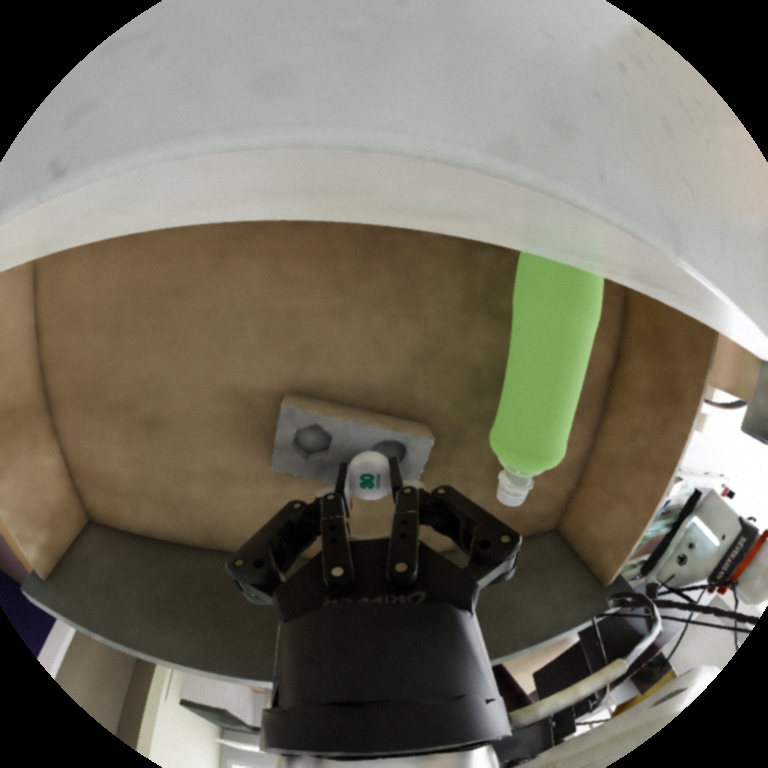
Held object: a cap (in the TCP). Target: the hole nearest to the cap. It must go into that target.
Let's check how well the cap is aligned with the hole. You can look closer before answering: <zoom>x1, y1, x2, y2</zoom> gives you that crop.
<zoom>290, 380, 440, 530</zoom>
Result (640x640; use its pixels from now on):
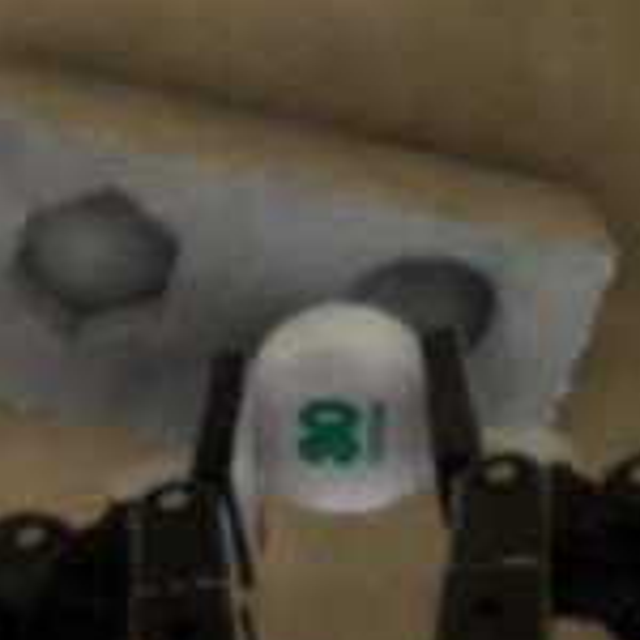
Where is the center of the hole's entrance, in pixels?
(416, 334)
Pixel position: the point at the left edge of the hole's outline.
(326, 356)
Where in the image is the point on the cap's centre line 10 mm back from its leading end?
(343, 415)
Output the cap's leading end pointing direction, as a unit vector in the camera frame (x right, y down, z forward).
[-0.06, -0.18, 0.98]
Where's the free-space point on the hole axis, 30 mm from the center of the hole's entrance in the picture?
(447, 438)
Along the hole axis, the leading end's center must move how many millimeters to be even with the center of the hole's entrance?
8.7 mm
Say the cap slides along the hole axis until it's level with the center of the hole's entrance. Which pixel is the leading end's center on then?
(336, 358)
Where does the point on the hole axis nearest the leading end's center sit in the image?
(424, 362)
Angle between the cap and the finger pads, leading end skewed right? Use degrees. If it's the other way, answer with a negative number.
-1
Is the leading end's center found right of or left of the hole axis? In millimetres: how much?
14.0 mm left
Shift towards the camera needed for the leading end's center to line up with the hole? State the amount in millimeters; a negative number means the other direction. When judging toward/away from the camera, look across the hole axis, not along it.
0.9
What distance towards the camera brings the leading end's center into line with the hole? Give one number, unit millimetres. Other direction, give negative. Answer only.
0.9
